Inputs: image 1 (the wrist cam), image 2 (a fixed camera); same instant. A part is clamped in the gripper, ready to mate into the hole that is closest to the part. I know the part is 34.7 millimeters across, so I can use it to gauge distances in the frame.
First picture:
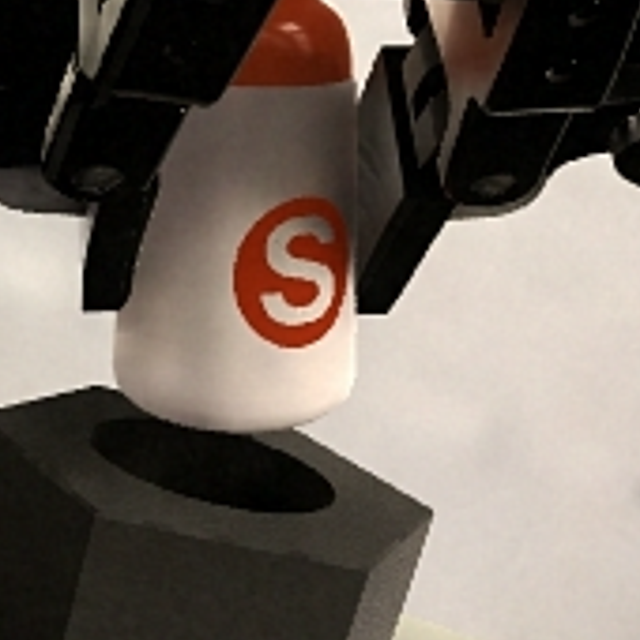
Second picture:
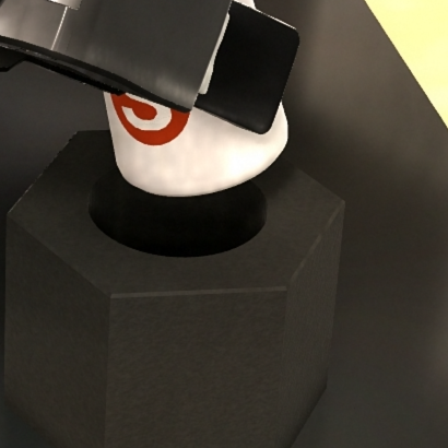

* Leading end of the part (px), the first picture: (232, 389)
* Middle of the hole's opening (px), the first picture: (212, 462)
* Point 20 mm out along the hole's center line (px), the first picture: (248, 327)
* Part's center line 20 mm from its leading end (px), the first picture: (237, 256)
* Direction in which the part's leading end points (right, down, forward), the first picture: [0.03, 0.90, 0.43]
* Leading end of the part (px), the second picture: (205, 158)
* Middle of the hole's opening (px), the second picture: (177, 205)
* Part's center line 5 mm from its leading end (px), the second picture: (200, 136)
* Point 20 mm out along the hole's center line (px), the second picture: (182, 120)
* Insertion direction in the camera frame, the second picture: [-0.06, 0.82, 0.57]
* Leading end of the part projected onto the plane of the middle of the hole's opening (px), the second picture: (202, 199)
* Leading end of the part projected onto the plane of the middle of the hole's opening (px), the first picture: (215, 451)

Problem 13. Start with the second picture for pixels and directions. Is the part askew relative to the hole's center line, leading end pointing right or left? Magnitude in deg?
14.8 deg right

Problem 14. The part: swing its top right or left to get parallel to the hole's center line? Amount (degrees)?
14.8 deg right

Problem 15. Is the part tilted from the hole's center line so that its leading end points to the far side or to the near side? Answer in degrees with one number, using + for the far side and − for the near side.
-4.2

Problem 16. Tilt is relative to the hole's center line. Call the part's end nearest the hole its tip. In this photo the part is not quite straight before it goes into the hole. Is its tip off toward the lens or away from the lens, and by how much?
Toward the lens, 4.2°

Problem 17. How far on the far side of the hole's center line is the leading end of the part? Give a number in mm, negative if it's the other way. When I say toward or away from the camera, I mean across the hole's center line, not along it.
2.9
